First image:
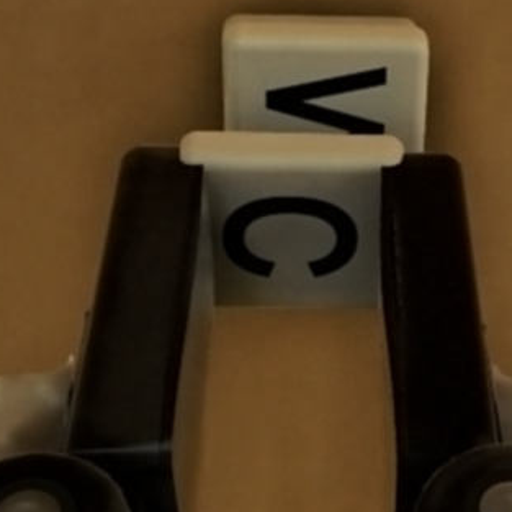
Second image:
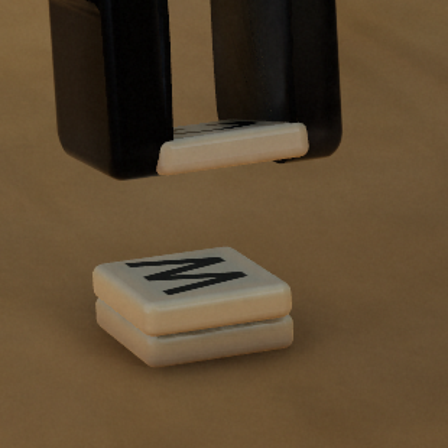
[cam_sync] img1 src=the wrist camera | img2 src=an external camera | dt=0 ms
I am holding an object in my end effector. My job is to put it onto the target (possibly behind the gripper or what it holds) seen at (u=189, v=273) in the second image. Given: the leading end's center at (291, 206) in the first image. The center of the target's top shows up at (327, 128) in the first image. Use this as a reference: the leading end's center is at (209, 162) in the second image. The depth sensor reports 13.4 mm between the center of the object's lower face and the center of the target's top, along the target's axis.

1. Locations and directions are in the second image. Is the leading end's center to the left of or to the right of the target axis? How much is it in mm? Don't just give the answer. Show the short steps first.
Leading end at (209, 162), target at (189, 273)
Gap along the axis ≈ 13.4 mm
Pushed straight on, it lands at (213, 270)
Its miss has a component of 24.4 px to the right
Scale that way ≈ 8.4 px/mm
Offset = 24.4 / 8.4 = 2.9 mm
So: Right, 2.9 mm
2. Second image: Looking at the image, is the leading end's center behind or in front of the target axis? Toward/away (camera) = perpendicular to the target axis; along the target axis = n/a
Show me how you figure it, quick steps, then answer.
The second image: leading end at (209, 162), target at (189, 273)
The first image: leading end at (291, 206), target at (327, 128)
Let g be the gap along the axis, d the offset away from the second image's camera, and s the offset to the right in the second image
s ≈ 2.9 mm
In the second image it looks 13.1 mm out along the axis: 0.96 g + 0.3 d = 13.1
In the first image it looks 6.9 mm out along the axis: 0.52 g + 0.79 d - 0.32 s = 6.9
Solving: g = 13.3 mm, d = 1.2 mm
So: Behind
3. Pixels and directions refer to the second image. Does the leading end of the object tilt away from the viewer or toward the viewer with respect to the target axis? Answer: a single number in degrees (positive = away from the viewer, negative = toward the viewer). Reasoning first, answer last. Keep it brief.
If it were straight, the object would be seen about 75° from end-on
It's seen about 85° from end-on
Its rear end leans 85 - 75 = 10° away from the viewer, so its leading end points toward the viewer
So: -10
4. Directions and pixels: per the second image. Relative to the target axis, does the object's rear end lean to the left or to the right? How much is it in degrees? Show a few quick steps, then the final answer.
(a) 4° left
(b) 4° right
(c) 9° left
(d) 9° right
Leading end at (209, 162)
10 mm back along its center line: (199, 79)
If it were straight, that would be at (205, 81)
The difference has a component of 6.3 px to the left
At about 8.49 px/mm, that's 6.3 / 8.49 = 0.7 mm
Its rear end leans asin(0.7 / 10) = 4° that way, so its leading end points to the right
So: a
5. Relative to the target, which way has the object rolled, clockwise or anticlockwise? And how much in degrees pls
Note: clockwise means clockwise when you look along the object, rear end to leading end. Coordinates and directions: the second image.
Clockwise, 1°
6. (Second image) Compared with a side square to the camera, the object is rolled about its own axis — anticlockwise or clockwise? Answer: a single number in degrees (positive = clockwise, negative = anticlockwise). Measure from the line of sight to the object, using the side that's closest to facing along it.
-21
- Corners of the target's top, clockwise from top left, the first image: (225, 39), (430, 43), (421, 211), (229, 209)
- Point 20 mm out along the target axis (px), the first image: (326, 252)
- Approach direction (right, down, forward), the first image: [-0.05, -0.56, 0.83]
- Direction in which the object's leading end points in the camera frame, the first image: [-0.05, -0.70, 0.71]
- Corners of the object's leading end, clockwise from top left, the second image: (109, 169), (252, 149), (313, 155), (162, 176)
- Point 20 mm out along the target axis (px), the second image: (182, 111)
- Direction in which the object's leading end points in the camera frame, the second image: [0.12, 0.99, 0.01]
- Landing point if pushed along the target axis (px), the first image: (294, 126)
